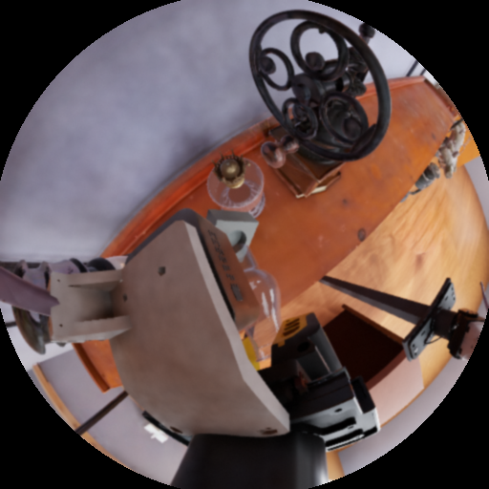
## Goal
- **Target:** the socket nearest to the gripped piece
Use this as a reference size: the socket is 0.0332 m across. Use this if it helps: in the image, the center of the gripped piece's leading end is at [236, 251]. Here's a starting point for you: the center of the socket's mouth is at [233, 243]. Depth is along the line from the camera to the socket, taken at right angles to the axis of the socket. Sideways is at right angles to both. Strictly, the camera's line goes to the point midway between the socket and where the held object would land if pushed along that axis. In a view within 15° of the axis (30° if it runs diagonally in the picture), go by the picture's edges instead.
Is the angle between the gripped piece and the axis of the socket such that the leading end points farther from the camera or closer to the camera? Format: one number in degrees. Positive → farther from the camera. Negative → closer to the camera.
-4.3
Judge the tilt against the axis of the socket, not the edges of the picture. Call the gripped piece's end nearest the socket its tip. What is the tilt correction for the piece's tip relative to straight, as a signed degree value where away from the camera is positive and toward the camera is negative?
+4.3°
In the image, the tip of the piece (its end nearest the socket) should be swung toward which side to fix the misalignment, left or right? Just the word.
left
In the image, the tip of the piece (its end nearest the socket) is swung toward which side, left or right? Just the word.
right
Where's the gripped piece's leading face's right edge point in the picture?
[249, 246]
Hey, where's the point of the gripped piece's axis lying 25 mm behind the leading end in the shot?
[244, 272]
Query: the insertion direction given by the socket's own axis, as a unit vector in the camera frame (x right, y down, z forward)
[-0.49, -0.59, 0.64]
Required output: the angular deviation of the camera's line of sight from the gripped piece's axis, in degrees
56.0
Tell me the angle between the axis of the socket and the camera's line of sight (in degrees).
47.4
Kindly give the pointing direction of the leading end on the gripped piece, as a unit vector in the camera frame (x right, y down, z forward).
[-0.30, -0.76, 0.58]
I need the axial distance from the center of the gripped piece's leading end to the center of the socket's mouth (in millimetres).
12.8
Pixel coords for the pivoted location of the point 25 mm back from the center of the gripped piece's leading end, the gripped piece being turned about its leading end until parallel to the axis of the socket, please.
[249, 268]
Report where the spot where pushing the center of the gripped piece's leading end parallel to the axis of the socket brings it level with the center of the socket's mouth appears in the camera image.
[231, 244]
